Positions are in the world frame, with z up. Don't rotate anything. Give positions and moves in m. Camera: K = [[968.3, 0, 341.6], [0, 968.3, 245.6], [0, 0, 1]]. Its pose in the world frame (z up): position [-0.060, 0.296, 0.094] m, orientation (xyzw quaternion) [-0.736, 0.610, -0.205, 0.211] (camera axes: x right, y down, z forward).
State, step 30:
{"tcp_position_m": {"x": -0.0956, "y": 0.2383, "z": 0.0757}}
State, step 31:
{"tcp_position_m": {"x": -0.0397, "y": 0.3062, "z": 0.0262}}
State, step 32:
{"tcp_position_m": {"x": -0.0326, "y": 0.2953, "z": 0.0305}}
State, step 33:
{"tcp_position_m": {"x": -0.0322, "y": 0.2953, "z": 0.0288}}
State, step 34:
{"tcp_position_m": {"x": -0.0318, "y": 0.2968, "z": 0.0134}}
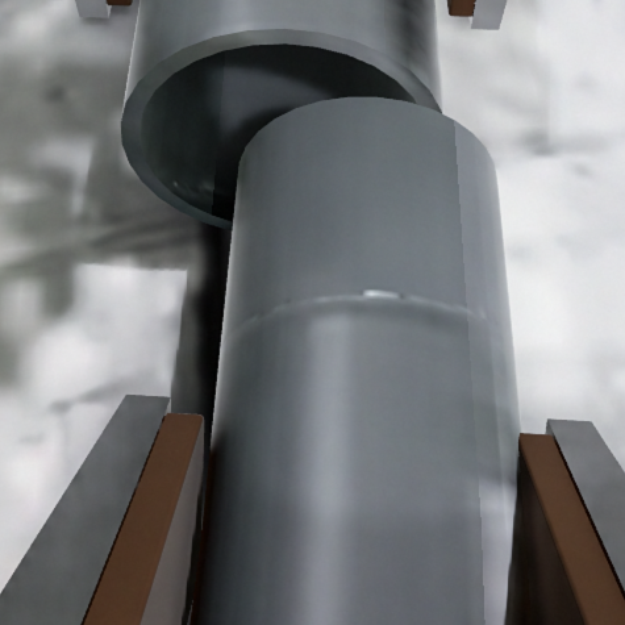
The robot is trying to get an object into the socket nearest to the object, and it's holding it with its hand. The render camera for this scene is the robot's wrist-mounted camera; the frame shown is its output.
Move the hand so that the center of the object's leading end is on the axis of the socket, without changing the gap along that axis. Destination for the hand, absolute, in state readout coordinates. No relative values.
{"x": -0.0334, "y": 0.3053, "z": 0.0167}
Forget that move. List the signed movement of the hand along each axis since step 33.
{"x": 0.0004, "y": 0.0015, "z": -0.0154}
